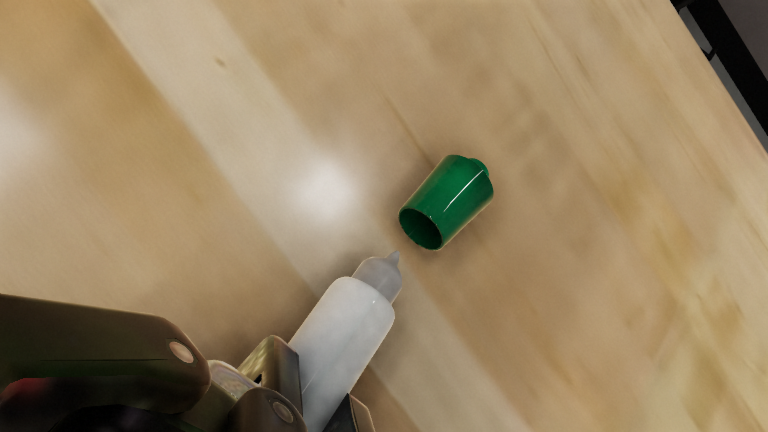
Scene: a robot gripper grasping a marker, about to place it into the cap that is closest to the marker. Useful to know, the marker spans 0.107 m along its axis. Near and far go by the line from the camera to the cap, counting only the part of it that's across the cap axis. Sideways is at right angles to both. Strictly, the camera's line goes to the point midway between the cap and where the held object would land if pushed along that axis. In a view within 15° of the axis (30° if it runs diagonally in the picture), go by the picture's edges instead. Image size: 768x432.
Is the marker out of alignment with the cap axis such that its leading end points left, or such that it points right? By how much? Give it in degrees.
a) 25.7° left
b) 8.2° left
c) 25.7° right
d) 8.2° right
b

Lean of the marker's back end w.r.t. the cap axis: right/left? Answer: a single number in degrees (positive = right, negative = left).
8.2

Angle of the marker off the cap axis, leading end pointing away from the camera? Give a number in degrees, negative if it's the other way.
-1.2

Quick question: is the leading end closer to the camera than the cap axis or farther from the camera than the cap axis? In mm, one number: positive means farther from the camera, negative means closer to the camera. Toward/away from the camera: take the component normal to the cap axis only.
-1.7

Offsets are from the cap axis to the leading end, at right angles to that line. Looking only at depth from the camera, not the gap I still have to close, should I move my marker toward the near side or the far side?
Toward the far side.
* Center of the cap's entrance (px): (420,229)
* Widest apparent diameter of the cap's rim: 52 px
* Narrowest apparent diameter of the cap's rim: 27 px
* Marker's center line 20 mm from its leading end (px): (355,313)
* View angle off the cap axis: 58.6°
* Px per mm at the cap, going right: 3.8
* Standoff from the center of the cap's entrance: 10.5 mm
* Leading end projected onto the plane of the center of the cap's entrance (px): (422,226)
